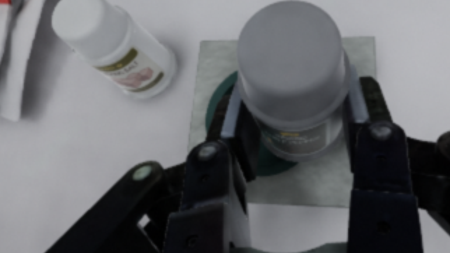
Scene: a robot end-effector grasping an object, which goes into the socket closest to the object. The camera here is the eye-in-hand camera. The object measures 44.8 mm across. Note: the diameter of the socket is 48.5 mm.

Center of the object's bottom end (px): (300, 116)
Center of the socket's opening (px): (261, 117)
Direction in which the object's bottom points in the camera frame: [0.14, 0.28, 0.95]
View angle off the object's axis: 17°
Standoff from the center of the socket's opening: 2.3 mm
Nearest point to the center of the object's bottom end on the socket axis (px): (260, 115)
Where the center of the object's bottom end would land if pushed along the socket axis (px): (300, 117)
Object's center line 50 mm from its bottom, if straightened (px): (294, 74)
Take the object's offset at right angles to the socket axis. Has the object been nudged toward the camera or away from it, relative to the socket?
Toward it
